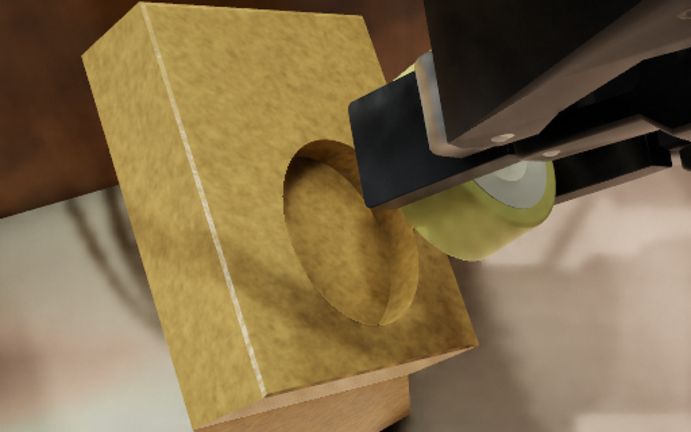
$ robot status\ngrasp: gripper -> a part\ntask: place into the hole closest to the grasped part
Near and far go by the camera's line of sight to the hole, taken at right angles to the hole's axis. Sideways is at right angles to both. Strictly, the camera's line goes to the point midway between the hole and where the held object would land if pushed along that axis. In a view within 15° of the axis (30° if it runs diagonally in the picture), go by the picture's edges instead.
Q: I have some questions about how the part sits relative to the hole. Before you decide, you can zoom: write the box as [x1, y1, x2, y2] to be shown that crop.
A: [180, 60, 540, 420]
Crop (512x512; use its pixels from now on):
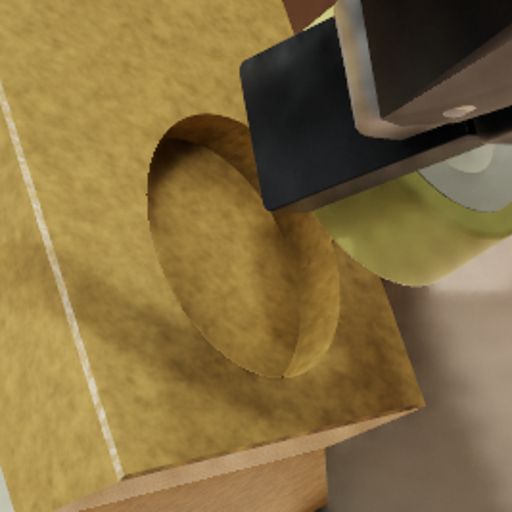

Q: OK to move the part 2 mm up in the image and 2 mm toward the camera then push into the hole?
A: Not yet. That move goes the wrong way. Swing the part's tail end 5 degrees down in the image, pivoting on its leading end. Move the part 2 mm down in the image and 2 mm toward the camera. Then slide it straight in.

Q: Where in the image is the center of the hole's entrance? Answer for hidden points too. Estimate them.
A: (247, 243)

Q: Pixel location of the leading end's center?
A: (366, 159)

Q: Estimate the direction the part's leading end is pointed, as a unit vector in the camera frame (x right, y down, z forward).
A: [-0.61, 0.45, 0.65]

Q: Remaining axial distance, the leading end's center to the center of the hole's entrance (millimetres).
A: 27 mm

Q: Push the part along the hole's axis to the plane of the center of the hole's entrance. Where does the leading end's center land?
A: (246, 227)
